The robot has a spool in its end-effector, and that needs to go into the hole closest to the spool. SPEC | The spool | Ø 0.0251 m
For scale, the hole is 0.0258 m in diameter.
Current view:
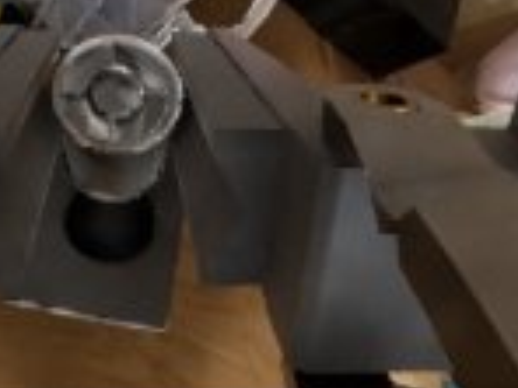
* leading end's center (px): (114, 152)
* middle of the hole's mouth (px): (110, 213)
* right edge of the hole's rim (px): (159, 213)
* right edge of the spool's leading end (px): (166, 153)
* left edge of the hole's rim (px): (60, 212)
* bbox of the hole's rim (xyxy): [60, 166, 159, 262]
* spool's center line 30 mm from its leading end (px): (116, 99)
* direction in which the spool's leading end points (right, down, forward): [-0.05, 0.33, 0.94]
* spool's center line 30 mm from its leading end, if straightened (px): (115, 100)
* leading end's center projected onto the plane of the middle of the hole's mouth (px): (114, 170)
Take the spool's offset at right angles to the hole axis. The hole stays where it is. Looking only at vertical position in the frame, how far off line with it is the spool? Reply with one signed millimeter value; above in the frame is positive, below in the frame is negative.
+11.8 mm
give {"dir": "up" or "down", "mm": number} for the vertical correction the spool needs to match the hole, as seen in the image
{"dir": "down", "mm": 11.8}
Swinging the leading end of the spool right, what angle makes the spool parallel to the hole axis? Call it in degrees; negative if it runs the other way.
0
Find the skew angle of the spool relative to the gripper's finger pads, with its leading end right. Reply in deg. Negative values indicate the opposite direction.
-1
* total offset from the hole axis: 11.9 mm
